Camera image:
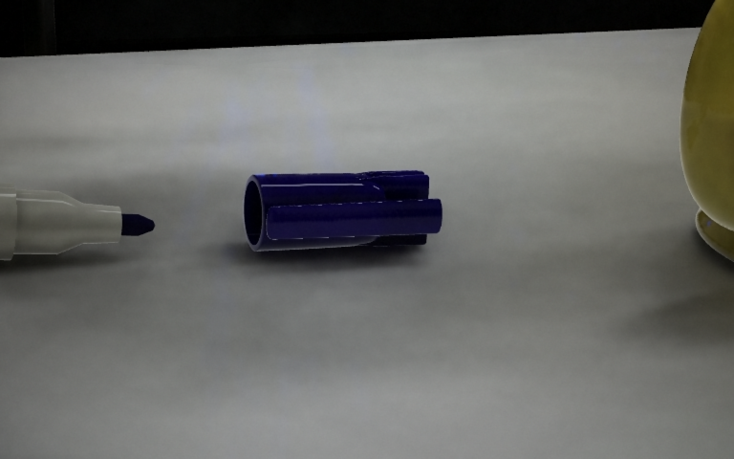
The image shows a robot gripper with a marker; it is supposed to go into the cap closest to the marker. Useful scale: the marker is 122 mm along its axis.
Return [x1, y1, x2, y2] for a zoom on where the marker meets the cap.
[0, 30, 340, 370]
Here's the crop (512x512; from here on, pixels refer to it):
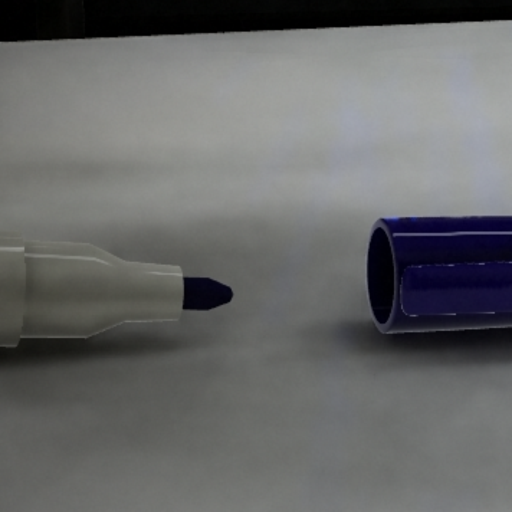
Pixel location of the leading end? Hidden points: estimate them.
[233, 294]
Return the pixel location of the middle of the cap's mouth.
[380, 275]
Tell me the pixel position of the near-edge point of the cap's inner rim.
[394, 275]
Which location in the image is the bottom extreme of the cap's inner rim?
[382, 324]
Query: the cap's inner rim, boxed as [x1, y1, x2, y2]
[367, 227, 394, 324]
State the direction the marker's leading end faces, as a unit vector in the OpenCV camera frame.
[0.93, 0.03, 0.35]
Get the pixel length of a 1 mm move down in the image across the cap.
7.4
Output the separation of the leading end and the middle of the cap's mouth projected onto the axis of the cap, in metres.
0.0202 m
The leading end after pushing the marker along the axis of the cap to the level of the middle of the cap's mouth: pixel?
[379, 289]
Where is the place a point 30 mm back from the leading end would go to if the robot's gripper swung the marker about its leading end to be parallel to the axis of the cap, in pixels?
[4, 302]
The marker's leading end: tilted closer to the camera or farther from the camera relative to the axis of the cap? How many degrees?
Farther, 1°
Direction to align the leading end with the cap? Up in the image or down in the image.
Up
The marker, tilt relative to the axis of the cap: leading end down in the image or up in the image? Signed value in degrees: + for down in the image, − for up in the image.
4
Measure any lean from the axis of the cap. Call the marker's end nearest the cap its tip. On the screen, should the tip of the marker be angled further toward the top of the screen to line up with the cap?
Yes
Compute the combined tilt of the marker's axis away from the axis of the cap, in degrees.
4°
